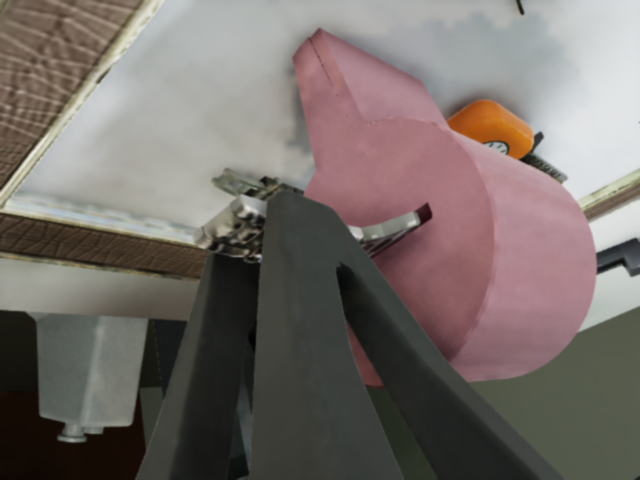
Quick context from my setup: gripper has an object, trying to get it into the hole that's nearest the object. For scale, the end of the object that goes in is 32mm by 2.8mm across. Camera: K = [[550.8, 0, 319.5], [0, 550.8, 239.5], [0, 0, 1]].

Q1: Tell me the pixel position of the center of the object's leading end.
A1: [363, 256]
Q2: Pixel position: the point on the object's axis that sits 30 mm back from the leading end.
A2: [246, 237]
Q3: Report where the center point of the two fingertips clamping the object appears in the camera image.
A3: [268, 228]
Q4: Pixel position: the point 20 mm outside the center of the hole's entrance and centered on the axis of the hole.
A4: [303, 237]
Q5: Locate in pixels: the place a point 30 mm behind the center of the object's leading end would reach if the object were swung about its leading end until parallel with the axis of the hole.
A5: [248, 238]
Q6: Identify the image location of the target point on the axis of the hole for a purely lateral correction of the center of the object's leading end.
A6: [365, 247]
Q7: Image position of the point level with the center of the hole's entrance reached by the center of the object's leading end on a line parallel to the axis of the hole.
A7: [371, 257]
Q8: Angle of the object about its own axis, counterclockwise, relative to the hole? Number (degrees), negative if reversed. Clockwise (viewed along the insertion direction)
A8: -0.5
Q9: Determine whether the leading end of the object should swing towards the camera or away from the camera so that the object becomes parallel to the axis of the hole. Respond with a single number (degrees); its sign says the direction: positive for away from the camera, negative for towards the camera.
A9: 1.2
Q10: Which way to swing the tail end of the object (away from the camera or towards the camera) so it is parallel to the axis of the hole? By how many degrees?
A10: towards, 1.2 degrees
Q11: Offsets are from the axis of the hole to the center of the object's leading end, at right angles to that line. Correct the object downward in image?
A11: No
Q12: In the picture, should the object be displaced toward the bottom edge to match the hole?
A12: No
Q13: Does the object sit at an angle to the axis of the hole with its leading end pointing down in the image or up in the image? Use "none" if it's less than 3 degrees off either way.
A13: none
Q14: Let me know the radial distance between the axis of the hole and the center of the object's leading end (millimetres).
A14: 2.0 mm
